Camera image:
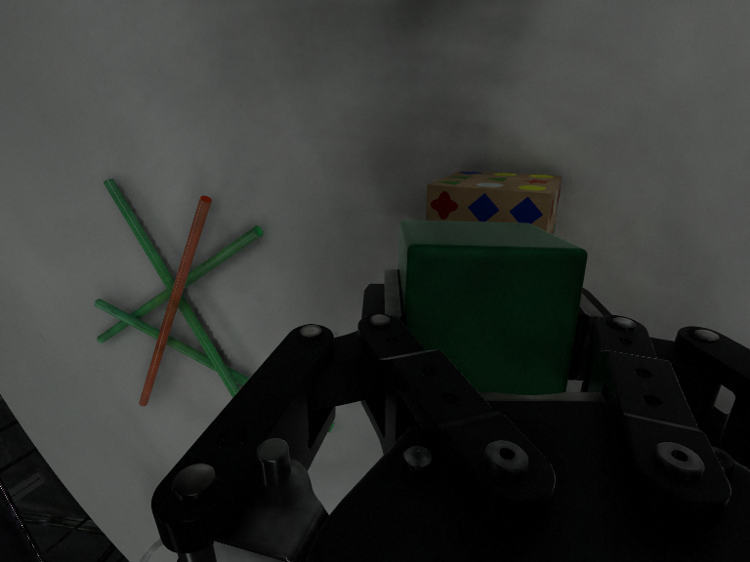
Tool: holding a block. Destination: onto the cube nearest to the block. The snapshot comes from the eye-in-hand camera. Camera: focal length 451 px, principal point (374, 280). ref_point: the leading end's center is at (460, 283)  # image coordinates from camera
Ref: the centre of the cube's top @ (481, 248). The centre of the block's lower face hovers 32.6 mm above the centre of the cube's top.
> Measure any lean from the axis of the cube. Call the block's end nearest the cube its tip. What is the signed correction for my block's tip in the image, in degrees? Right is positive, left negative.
25°

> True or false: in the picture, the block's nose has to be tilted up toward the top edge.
True

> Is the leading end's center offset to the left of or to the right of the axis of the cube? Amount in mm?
0.5 mm left

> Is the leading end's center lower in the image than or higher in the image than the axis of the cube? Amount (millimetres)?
5.5 mm lower

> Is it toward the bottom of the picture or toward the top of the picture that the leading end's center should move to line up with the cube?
up

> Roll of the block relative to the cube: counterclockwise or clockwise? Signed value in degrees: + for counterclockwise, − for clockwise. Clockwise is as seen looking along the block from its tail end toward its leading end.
-1

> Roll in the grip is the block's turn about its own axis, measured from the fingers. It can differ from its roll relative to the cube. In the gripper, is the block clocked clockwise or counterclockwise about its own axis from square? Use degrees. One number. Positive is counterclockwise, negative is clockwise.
-1
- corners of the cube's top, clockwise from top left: (425, 184), (552, 192), (536, 312), (422, 293)
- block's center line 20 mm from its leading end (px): (470, 299)
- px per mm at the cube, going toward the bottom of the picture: 2.1
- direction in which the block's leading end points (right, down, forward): [0.00, -0.28, 0.96]
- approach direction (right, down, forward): [0.42, -0.33, 0.84]
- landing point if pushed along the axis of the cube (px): (479, 259)
